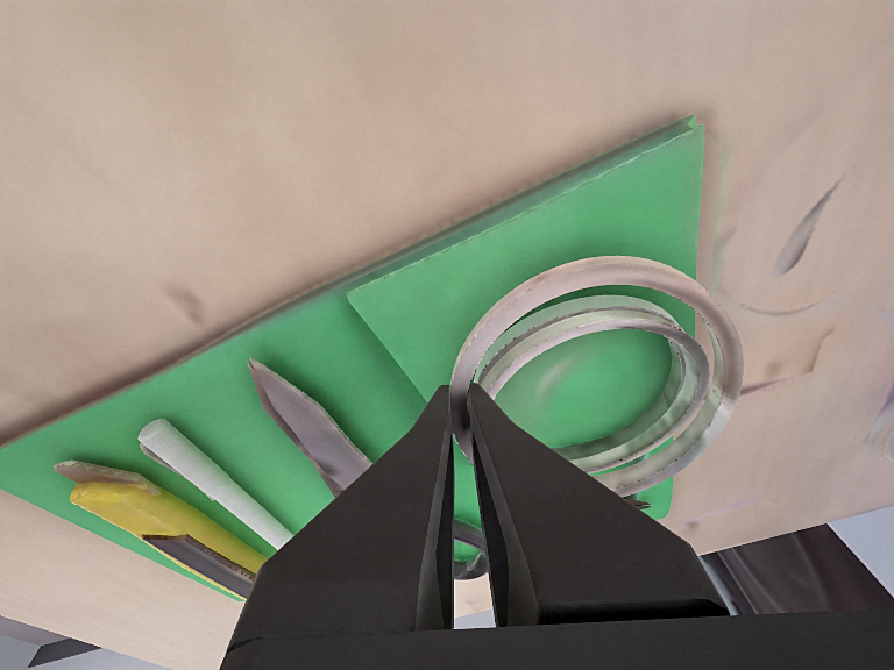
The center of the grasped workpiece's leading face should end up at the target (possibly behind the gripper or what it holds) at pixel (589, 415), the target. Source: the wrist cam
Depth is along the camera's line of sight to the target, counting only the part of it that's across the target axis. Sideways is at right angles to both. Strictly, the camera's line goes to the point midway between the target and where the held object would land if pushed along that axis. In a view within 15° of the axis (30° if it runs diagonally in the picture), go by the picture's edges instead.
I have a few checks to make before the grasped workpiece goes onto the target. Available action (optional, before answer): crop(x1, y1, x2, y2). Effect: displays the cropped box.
crop(250, 50, 740, 540)
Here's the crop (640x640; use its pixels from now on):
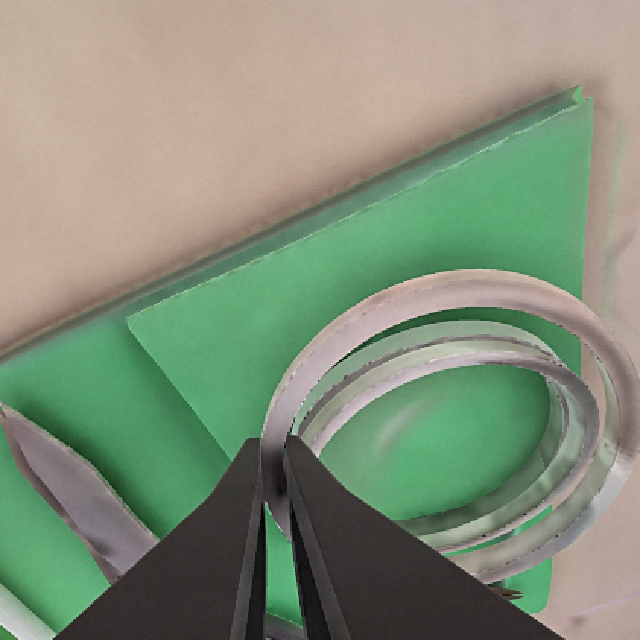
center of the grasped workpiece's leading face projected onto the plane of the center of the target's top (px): [428, 421]

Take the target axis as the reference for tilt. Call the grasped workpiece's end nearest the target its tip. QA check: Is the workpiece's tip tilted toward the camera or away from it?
The tip is tilted 9° away from the camera.

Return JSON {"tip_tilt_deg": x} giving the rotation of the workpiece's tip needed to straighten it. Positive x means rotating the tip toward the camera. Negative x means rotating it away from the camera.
{"tip_tilt_deg": 9}
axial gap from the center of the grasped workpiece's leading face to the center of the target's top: 9 mm
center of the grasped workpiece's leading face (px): [443, 448]
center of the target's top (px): [442, 477]

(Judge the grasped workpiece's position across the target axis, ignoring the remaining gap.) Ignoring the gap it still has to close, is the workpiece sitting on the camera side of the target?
Yes

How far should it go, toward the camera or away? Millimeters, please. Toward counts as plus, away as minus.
-23 mm
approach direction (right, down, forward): [-0.08, -0.59, 0.81]
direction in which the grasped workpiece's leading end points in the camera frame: [-0.03, -0.46, 0.89]
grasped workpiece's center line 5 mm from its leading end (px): [451, 461]
